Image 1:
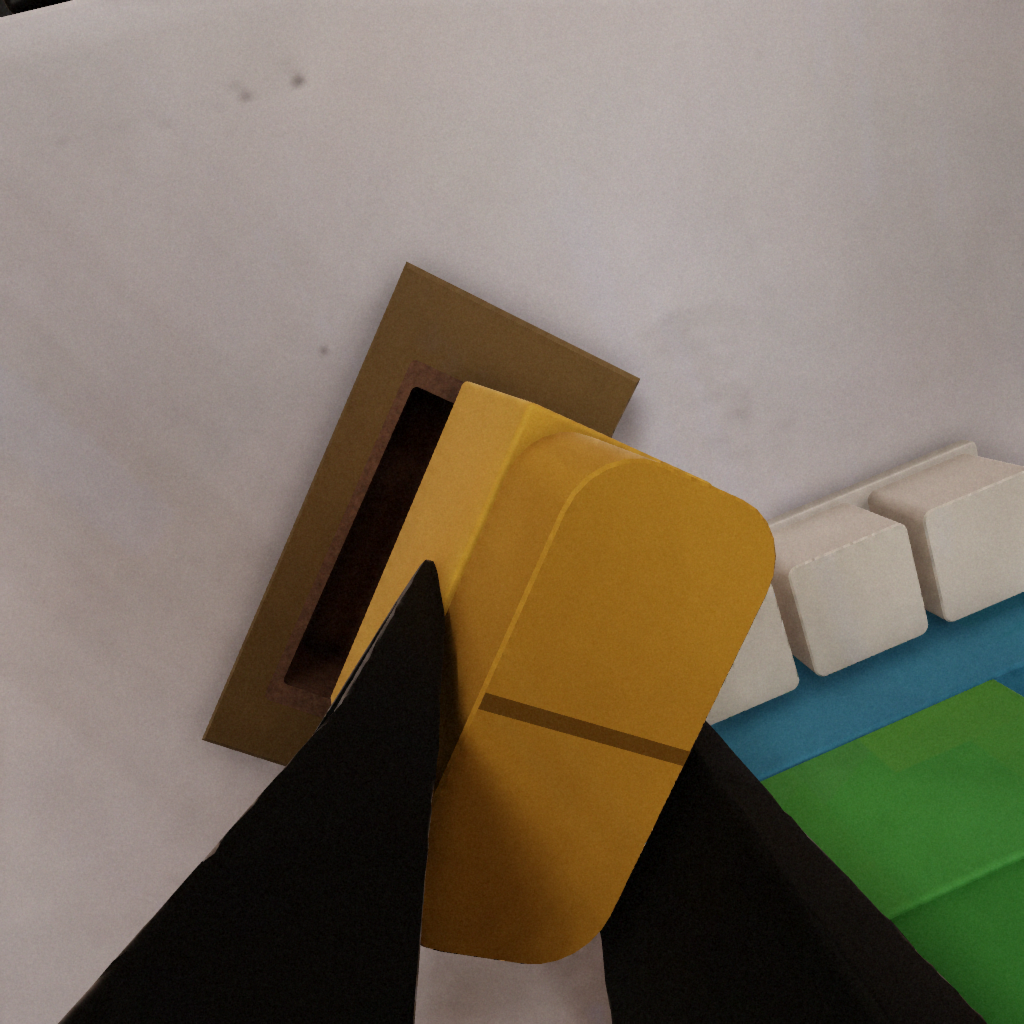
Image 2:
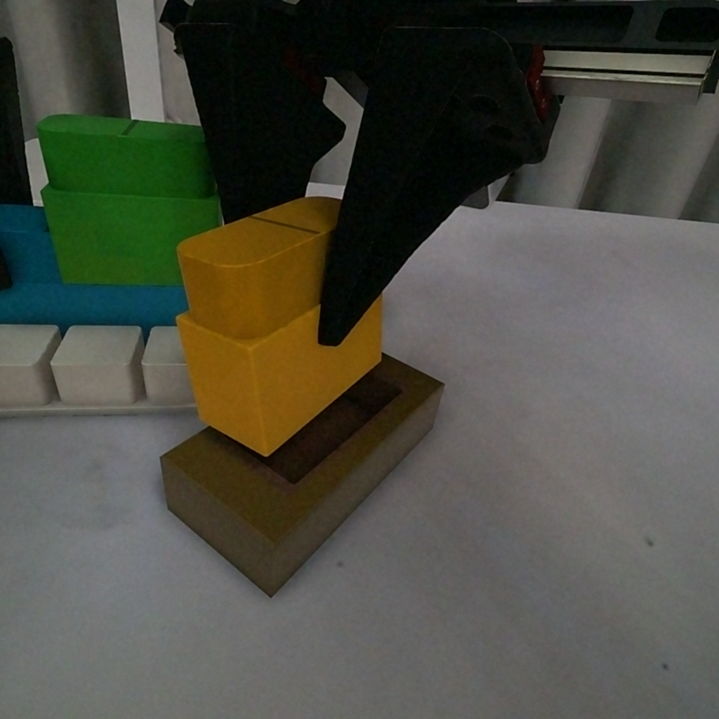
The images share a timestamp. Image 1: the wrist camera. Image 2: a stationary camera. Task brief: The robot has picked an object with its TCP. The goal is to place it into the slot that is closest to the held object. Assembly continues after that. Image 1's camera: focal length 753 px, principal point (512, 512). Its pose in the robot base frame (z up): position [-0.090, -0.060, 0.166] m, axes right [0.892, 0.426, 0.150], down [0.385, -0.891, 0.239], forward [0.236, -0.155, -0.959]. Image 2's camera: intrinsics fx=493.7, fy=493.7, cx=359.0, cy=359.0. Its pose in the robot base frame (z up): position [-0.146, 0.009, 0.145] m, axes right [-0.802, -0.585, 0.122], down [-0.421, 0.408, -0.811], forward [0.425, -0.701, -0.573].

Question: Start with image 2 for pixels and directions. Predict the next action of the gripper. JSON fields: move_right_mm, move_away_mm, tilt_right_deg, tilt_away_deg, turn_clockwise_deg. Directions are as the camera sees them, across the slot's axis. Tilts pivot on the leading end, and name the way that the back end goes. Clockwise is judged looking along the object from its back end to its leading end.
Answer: {"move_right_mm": 8.8, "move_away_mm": 1.1, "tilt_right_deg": 7, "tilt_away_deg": -2, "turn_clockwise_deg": 1}
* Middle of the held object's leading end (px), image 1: (470, 570)
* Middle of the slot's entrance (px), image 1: (422, 569)
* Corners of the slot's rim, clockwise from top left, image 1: (413, 385), (564, 454), (429, 733), (282, 682)
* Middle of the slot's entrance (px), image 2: (321, 411)
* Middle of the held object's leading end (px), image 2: (298, 387)
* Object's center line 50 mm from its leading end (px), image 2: (285, 249)
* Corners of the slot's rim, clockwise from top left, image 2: (223, 435), (340, 357), (403, 390), (294, 485)
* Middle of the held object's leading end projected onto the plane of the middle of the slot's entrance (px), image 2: (296, 411)
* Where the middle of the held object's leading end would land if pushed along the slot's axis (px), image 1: (464, 553)
